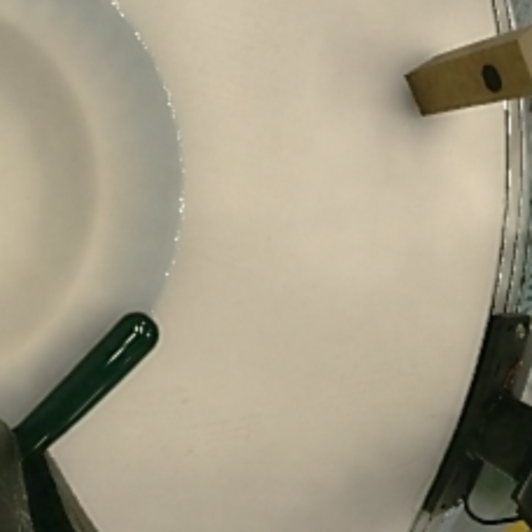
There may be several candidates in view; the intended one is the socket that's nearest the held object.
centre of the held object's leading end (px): (151, 318)
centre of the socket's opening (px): (491, 78)
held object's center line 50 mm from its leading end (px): (37, 431)
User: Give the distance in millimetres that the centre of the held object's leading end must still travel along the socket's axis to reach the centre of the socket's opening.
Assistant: Hard to tell at this size: probably 201 to 229 mm. A closer look would help.
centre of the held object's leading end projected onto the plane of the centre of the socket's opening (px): (491, 77)
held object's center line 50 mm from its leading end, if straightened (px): (12, 398)
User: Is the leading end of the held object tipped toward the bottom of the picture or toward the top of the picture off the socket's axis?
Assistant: up
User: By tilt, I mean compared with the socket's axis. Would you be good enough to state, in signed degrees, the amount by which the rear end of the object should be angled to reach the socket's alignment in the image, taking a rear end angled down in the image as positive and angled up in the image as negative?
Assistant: -15°
